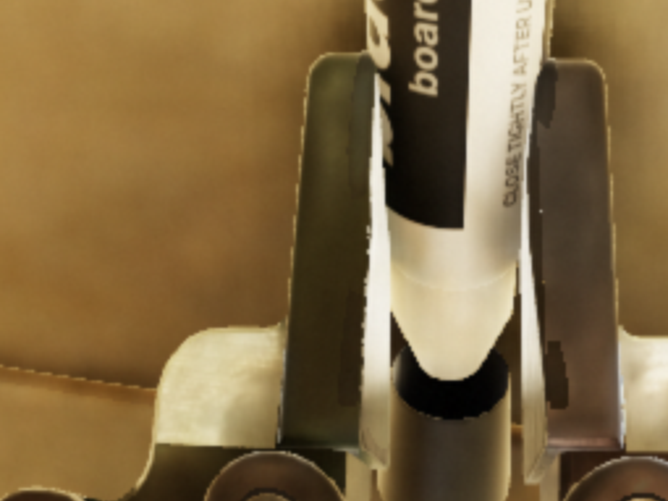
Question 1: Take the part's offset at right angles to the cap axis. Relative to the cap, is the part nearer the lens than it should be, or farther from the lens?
Farther
